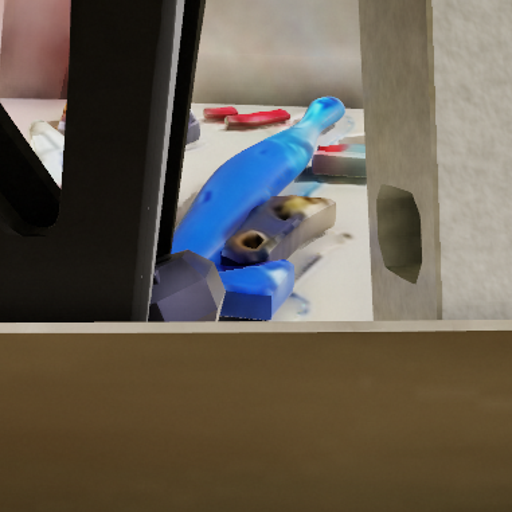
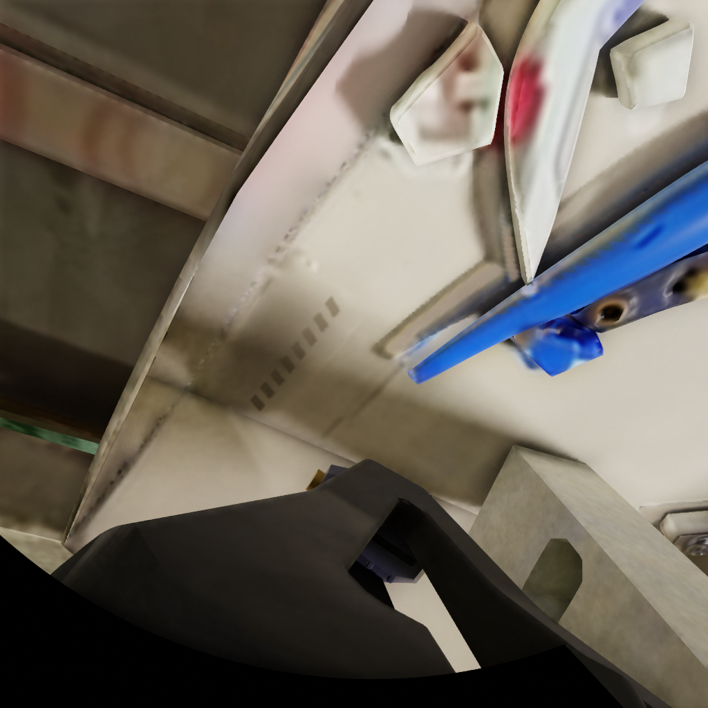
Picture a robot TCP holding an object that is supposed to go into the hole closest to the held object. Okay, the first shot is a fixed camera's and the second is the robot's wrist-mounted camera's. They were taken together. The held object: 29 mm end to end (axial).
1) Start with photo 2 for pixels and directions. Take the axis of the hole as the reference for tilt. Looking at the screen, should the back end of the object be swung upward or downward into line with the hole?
downward

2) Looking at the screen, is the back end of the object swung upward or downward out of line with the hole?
upward

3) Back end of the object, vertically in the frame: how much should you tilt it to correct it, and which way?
21°, down

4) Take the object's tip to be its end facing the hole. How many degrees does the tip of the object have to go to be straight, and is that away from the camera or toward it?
7°, away from the camera

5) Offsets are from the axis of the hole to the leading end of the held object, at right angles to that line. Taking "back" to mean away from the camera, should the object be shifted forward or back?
forward

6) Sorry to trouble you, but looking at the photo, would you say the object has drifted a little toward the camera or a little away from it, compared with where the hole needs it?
away

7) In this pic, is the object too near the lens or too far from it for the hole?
Too far
